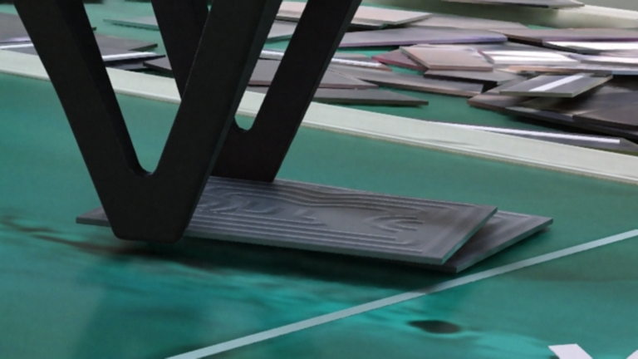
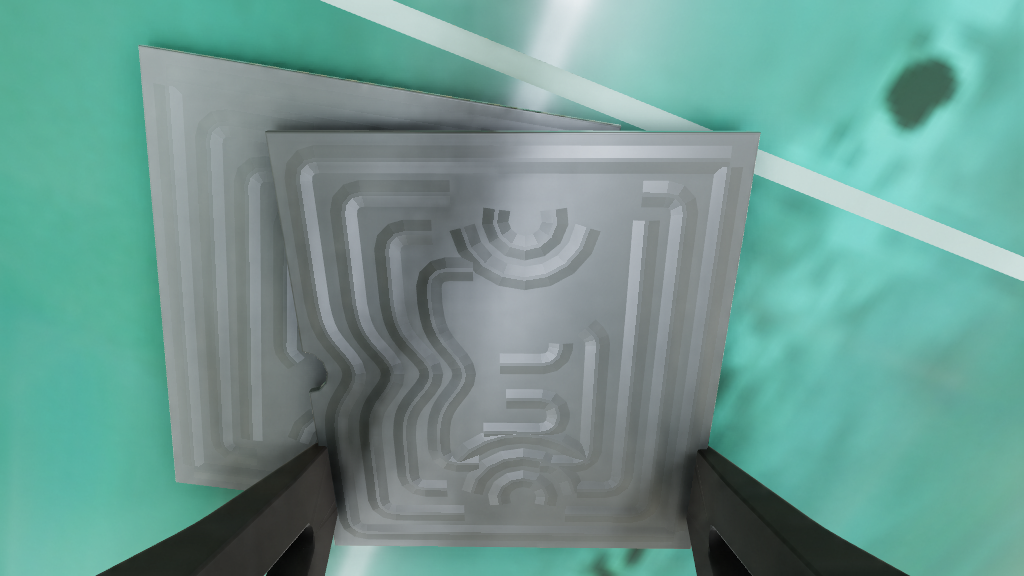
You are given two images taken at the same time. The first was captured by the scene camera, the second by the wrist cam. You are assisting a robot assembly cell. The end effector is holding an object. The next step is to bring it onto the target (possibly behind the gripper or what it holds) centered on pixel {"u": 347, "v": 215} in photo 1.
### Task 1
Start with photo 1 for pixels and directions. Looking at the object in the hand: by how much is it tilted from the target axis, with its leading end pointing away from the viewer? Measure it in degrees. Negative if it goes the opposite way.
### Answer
-1
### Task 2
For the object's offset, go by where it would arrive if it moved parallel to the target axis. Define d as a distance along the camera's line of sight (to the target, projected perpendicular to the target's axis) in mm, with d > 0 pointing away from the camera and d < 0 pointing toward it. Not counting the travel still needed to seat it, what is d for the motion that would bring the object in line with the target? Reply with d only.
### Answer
22
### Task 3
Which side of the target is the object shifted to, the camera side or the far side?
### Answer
The camera side, 22 mm.
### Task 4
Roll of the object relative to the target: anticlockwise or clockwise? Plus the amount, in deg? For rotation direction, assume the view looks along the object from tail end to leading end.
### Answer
9 degrees anticlockwise
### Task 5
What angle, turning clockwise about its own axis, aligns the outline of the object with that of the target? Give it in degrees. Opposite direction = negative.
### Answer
9
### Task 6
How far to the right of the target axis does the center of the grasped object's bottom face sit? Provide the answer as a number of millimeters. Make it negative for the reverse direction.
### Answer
-12
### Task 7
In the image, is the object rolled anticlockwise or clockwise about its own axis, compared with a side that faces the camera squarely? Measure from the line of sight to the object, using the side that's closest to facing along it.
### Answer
Clockwise
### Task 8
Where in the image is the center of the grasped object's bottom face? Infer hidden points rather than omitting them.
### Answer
(297, 219)
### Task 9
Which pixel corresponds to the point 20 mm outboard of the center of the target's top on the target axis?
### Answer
(353, 131)
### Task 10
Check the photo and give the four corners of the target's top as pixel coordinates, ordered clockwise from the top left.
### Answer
(125, 213), (256, 173), (555, 217), (457, 266)
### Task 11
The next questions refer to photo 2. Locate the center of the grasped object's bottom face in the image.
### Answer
(512, 368)
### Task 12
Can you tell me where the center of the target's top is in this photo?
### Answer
(368, 328)
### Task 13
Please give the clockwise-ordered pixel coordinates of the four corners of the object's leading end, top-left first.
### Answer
(269, 129), (756, 130), (688, 541), (337, 538)
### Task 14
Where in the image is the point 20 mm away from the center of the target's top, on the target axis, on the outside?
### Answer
(336, 396)
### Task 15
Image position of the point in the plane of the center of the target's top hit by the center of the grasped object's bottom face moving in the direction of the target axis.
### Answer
(512, 359)
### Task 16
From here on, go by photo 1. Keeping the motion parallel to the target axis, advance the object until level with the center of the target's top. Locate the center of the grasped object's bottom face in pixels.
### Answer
(296, 230)
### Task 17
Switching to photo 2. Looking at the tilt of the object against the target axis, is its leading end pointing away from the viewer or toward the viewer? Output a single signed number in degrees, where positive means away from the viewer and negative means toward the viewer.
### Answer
-1
